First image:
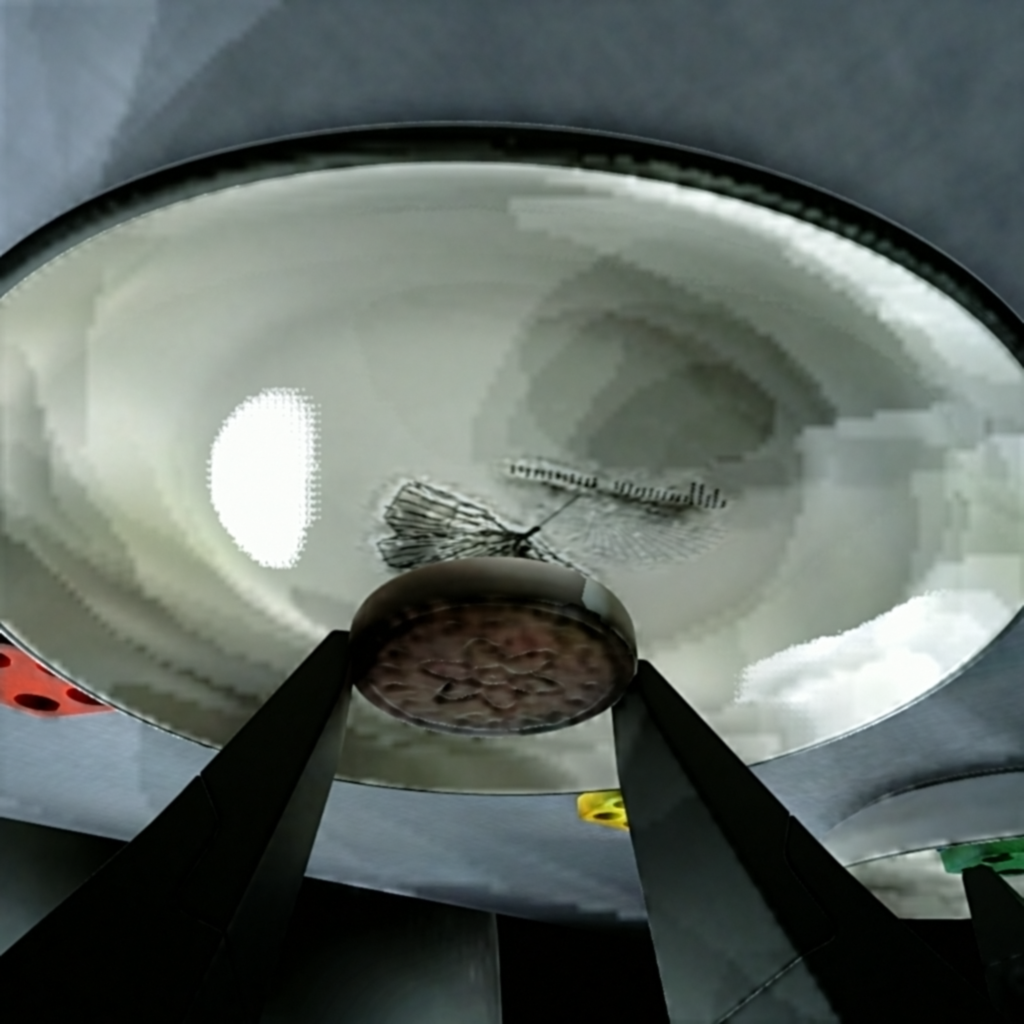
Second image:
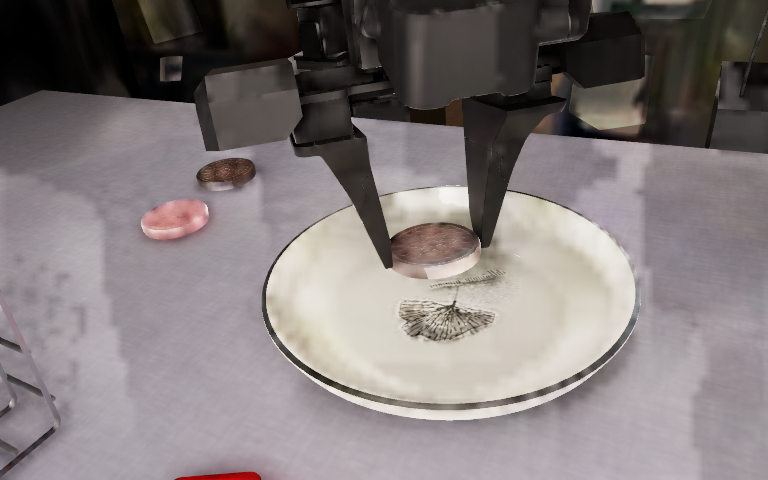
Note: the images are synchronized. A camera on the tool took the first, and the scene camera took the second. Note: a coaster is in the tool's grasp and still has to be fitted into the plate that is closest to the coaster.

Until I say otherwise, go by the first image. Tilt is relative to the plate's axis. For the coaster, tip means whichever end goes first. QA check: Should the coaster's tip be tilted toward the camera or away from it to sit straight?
The tip should be tilted 4.1° toward the camera.

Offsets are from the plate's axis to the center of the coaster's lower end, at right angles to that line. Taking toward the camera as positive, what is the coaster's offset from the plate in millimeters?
9 mm

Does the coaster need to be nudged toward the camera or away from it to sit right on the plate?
Away from it

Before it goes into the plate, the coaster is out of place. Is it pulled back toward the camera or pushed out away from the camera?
Pulled back

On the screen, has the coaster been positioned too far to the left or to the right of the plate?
It has been positioned too far to the left.
